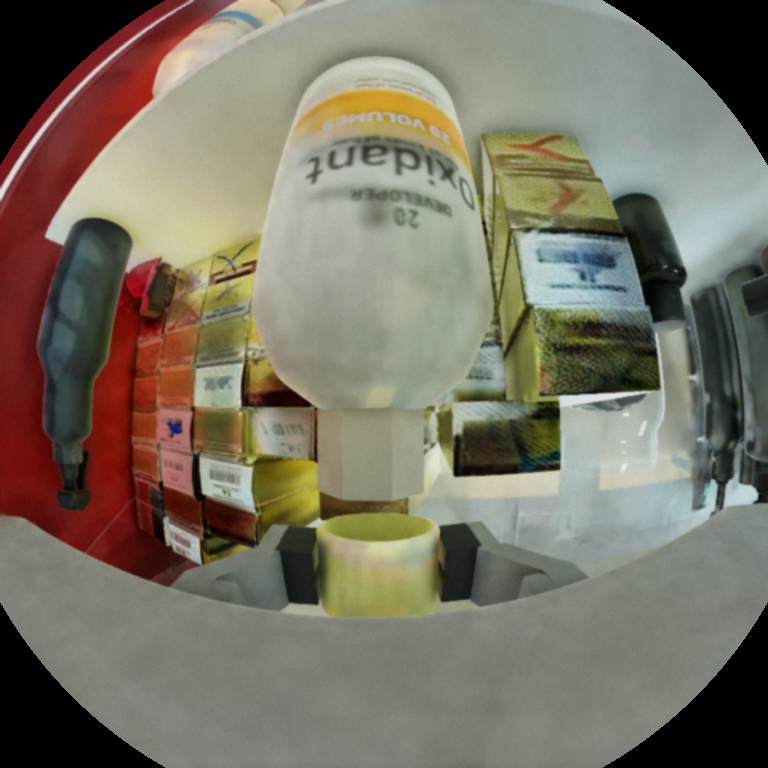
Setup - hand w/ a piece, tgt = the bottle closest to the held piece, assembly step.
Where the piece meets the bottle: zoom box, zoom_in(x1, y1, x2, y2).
zoom_in(290, 420, 530, 660)
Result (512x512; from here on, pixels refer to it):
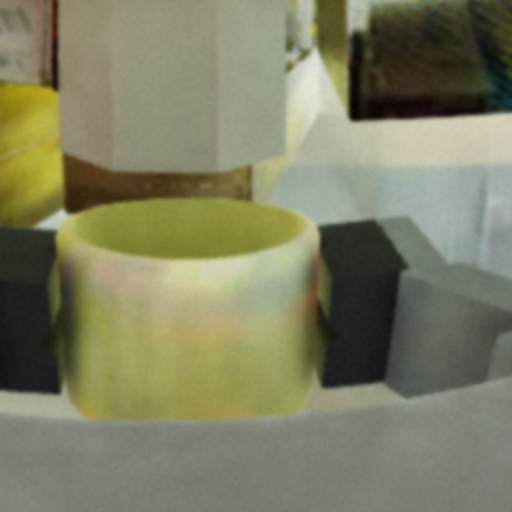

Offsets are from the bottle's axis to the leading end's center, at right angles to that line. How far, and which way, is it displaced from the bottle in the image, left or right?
1.6 mm right

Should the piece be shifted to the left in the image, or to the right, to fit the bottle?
It should be shifted to the left.
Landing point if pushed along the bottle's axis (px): [187, 142]

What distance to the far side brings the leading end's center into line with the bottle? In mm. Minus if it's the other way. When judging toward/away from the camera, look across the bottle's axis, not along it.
-1.8
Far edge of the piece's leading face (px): [186, 195]

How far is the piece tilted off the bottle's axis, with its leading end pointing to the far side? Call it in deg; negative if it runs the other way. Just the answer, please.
+4.6

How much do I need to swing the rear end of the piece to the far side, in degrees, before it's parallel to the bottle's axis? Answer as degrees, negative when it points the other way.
+4.6
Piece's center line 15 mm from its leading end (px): [189, 326]
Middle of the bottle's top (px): [174, 145]
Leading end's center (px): [187, 223]
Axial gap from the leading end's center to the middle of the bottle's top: 11.1 mm
